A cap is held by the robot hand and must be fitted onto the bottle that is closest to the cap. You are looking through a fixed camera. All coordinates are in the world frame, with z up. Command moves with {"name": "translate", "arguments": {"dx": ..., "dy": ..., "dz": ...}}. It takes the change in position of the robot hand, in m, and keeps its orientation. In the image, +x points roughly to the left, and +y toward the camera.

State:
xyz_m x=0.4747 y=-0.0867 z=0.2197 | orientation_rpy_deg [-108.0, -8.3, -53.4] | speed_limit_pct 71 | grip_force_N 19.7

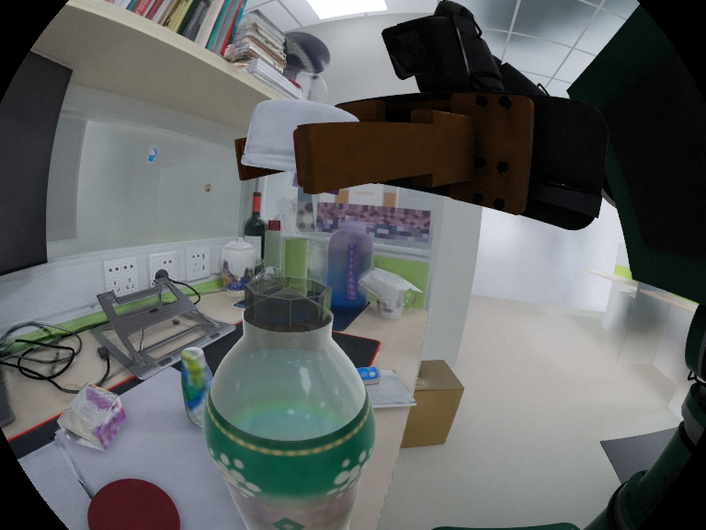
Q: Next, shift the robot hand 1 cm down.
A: {"name": "translate", "arguments": {"dx": 0.0000, "dy": 0.0000, "dz": -0.0100}}

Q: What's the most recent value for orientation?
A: [-108.0, -8.3, -53.4]

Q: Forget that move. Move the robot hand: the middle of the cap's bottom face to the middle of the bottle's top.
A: {"name": "translate", "arguments": {"dx": 0.0005, "dy": -0.0017, "dz": -0.0316}}
